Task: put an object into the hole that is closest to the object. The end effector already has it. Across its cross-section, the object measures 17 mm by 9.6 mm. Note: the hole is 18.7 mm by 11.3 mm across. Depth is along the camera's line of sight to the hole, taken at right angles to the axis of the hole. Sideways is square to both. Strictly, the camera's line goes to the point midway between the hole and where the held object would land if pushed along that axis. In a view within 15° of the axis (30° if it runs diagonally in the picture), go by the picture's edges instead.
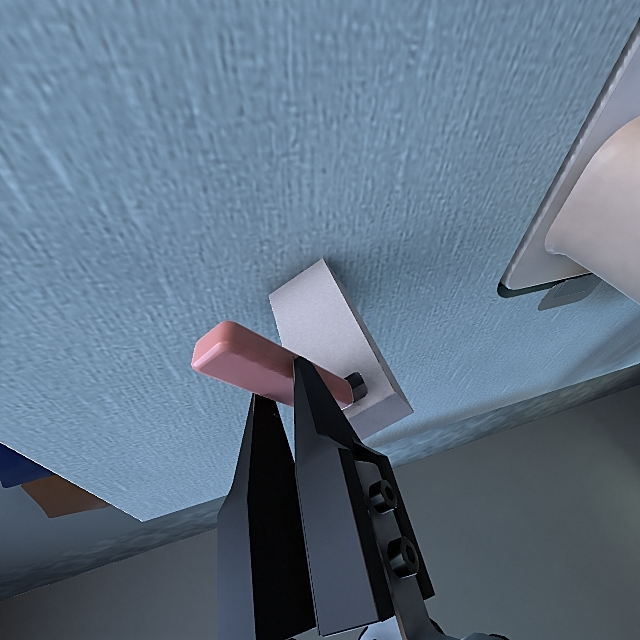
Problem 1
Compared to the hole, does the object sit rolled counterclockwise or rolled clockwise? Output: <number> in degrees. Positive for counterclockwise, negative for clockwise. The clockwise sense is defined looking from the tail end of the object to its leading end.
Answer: -11
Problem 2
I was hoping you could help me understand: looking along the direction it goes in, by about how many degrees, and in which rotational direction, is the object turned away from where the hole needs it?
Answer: 11° clockwise
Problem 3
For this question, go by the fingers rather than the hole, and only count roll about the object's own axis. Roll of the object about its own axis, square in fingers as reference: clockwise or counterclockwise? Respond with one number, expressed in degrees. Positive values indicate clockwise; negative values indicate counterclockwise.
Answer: +7
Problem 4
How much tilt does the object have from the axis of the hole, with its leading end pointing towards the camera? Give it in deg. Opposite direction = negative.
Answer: +9
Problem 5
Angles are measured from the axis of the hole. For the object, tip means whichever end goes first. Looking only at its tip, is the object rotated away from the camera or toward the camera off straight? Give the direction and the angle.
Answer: Toward the camera, 9°
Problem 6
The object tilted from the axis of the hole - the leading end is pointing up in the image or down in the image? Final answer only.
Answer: up
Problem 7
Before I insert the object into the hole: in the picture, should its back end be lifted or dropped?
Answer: Lifted
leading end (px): (338, 401)
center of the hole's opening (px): (343, 393)
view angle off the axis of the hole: 32 degrees
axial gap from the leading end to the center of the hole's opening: 1.4 mm
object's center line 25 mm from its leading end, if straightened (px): (304, 377)
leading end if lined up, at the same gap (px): (342, 391)
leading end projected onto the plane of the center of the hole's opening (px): (339, 402)
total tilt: 12 degrees
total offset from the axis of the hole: 3.9 mm
